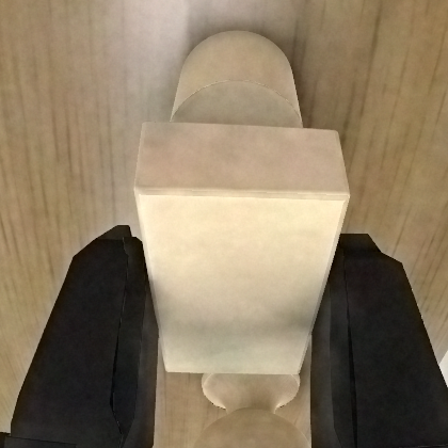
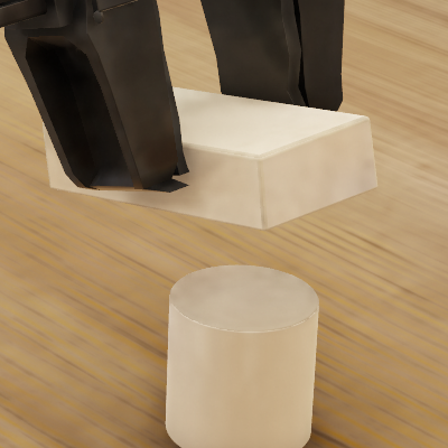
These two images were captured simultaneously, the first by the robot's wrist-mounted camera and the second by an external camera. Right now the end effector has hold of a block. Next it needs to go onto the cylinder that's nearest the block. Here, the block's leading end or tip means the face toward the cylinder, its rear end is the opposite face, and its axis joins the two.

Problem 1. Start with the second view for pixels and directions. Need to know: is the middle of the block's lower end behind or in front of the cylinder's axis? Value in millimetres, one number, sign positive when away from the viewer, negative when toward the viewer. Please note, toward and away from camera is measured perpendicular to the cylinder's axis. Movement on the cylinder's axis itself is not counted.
6.6

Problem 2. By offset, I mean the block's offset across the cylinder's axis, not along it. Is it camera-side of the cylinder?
No.

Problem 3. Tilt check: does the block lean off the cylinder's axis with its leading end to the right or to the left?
right

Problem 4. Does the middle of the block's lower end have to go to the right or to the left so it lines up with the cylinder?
right

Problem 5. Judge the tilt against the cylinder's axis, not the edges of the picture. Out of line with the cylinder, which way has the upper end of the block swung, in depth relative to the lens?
Away from the lens

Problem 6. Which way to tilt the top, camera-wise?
Toward the camera.
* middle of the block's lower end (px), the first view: [236, 243]
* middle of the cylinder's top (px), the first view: [235, 143]
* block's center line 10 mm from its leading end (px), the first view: [236, 287]
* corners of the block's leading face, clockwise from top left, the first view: [142, 120], [340, 125], [296, 321], [170, 318]
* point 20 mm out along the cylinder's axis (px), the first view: [235, 201]
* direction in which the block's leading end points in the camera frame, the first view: [0.03, -0.79, 0.62]
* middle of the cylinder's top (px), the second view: [244, 296]
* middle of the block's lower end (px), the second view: [209, 188]
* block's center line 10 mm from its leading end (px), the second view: [204, 139]
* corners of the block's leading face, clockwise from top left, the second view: [49, 188], [157, 149], [378, 187], [267, 232]
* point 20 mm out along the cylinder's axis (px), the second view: [248, 204]
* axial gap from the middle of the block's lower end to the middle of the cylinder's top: 20.1 mm
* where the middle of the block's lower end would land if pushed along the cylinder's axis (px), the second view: [206, 280]
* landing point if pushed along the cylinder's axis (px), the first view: [237, 182]
